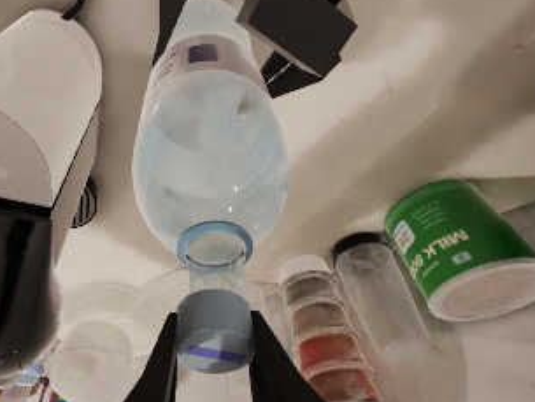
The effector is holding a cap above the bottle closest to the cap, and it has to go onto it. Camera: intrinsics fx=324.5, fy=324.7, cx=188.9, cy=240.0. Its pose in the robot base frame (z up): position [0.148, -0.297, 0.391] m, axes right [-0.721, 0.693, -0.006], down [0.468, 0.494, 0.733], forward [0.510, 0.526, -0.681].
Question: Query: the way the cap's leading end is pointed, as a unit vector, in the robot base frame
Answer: [0.08, 0.11, -0.99]
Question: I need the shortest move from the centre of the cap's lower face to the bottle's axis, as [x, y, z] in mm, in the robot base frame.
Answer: [-5.0, -3.1, 0.0]
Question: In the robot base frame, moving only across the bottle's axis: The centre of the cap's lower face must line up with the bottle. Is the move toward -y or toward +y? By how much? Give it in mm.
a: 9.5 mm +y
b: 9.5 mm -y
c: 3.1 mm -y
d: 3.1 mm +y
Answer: c
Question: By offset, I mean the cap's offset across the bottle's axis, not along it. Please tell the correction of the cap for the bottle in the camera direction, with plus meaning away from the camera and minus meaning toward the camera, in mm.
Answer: -5.6 mm
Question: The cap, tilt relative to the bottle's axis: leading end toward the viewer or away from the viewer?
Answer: away
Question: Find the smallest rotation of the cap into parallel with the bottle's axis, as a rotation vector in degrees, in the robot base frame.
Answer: [-6, 5, 0]
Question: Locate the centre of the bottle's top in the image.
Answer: (216, 287)
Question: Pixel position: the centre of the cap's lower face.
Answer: (213, 314)
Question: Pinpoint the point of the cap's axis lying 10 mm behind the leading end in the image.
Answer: (214, 336)
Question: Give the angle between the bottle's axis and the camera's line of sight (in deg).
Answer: 55°
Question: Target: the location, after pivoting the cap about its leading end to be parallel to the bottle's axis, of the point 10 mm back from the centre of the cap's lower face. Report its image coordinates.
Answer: (214, 338)
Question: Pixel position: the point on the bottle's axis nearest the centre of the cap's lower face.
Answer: (218, 306)
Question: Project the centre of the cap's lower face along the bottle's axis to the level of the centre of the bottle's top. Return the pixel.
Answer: (212, 295)
